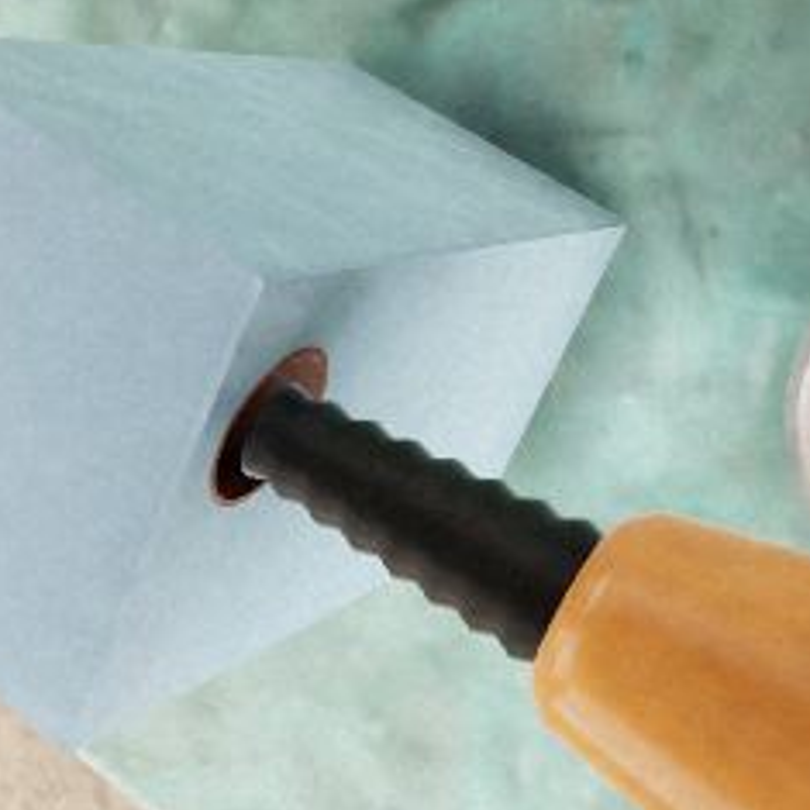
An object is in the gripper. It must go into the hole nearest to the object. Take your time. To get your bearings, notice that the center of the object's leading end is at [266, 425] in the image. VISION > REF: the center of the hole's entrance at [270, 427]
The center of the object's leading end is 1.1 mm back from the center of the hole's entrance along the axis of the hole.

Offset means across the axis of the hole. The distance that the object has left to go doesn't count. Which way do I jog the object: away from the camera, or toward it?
away
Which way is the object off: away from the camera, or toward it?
toward
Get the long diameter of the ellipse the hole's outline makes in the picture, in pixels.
171
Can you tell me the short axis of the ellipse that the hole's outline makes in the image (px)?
64
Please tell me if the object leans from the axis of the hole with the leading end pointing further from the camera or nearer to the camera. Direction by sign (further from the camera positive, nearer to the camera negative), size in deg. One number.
-0.4
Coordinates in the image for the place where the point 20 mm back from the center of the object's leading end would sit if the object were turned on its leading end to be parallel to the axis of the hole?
[519, 593]
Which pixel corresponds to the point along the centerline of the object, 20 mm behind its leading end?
[530, 577]
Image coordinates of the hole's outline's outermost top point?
[318, 356]
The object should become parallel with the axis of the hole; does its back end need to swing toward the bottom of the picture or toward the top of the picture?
down
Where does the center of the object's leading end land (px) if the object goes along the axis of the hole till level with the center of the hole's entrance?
[254, 417]
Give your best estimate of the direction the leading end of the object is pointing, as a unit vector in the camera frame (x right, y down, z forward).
[-0.87, -0.45, 0.20]
